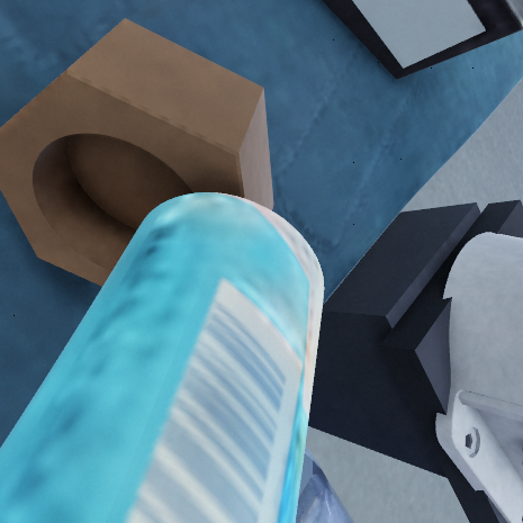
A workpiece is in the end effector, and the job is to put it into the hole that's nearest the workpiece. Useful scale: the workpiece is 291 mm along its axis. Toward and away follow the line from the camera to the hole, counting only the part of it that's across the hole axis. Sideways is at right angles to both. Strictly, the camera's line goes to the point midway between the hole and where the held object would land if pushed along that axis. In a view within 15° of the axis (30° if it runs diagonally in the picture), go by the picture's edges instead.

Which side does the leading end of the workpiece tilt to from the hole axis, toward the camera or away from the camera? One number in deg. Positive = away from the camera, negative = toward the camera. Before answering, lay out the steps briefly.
Leading end at (229, 269)
30 mm back along its center line: (188, 378)
If it were straight, that would be at (192, 386)
The difference has a component of 5.5 px toward the camera
At about 2.63 px/mm, that's 5.5 / 2.63 = 2.1 mm
Its tail end leans asin(2.1 / 30) = 4° that way, so its leading end points away from the camera
Final answer: 4
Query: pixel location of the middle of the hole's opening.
(118, 215)
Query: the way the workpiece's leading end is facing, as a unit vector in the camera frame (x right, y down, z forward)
[0.27, -0.58, 0.77]
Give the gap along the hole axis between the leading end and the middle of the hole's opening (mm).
10.5 mm
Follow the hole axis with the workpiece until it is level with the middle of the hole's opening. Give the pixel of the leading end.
(238, 238)
